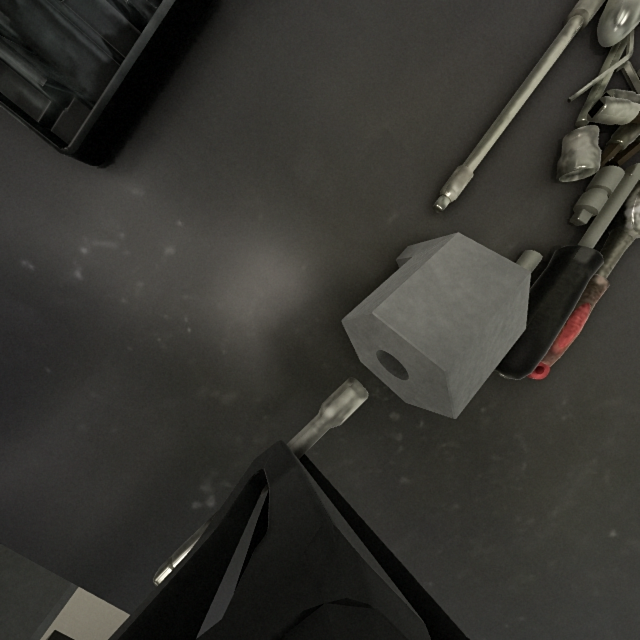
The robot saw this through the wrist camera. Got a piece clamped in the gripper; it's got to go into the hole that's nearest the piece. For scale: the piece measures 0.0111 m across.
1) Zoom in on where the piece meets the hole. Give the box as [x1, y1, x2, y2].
[270, 330, 430, 490]
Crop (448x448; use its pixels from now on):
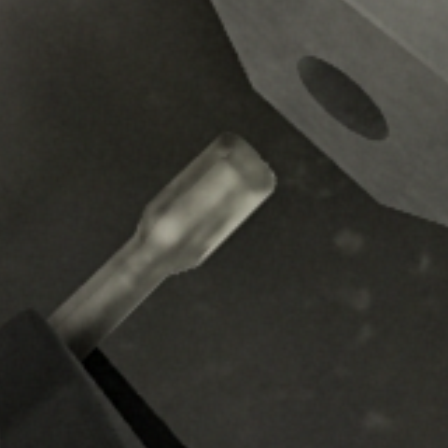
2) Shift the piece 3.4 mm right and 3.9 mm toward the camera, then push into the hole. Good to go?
No. Swing the piece's rear end 4° toward the camera, pivoting on its leading end. Then make that move, and slide it straight in.
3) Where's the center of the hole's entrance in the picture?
[340, 98]
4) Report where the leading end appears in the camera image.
[253, 155]
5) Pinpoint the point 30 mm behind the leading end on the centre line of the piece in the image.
[104, 300]
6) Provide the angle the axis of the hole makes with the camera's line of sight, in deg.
69°
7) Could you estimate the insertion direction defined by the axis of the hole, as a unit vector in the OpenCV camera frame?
[0.73, -0.62, 0.29]
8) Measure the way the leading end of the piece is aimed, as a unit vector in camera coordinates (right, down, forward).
[0.74, -0.63, 0.22]
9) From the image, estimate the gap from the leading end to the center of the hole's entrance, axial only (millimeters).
15.0 mm
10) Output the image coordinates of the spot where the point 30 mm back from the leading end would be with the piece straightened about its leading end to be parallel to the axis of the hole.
[107, 305]
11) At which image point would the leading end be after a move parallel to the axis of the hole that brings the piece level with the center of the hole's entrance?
[317, 89]
